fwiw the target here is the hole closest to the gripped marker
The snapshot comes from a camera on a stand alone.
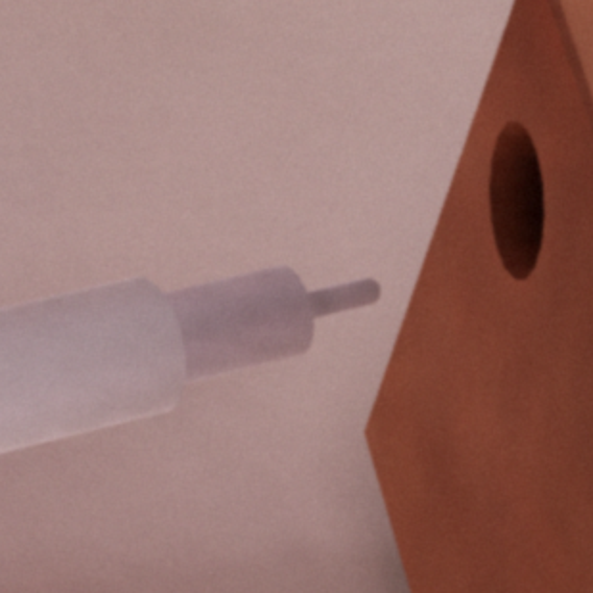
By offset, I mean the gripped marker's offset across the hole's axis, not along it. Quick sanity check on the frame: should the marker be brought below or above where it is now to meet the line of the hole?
Above

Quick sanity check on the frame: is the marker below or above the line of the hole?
Below

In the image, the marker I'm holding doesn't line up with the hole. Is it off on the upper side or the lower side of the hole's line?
lower

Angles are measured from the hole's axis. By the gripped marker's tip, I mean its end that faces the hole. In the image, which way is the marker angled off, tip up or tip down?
Tip up

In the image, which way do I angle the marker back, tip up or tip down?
Tip down

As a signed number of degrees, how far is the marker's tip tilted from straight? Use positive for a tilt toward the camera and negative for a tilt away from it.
-12°

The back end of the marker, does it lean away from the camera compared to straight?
No

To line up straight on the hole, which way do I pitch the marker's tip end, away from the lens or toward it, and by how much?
Toward the lens, 12°

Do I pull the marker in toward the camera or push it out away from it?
Push it out away from the camera, 1.1 mm.

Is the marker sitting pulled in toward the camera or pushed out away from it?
Pulled in toward the camera, 1.1 mm.
